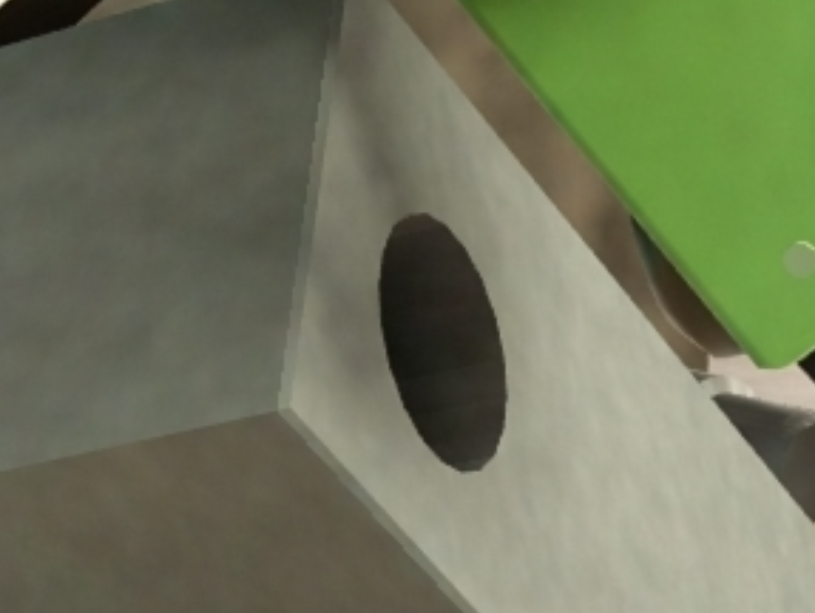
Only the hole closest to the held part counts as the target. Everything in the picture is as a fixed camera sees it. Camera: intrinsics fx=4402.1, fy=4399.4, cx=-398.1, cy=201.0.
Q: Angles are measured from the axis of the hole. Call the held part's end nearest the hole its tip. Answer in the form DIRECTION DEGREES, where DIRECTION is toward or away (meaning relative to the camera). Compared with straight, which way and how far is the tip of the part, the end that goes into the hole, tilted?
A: toward 8
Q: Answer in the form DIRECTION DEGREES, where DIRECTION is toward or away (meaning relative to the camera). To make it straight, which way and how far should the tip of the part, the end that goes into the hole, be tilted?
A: away 8
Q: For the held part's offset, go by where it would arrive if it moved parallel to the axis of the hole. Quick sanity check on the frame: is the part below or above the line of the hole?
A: Above
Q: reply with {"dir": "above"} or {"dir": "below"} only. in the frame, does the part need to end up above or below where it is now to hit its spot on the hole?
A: {"dir": "below"}
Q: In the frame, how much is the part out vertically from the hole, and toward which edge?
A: 2.9 mm, toward the top edge
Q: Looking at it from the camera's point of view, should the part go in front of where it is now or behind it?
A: behind
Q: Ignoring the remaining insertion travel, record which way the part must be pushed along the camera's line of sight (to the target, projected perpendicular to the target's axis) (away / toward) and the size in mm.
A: Away, 9.4 mm
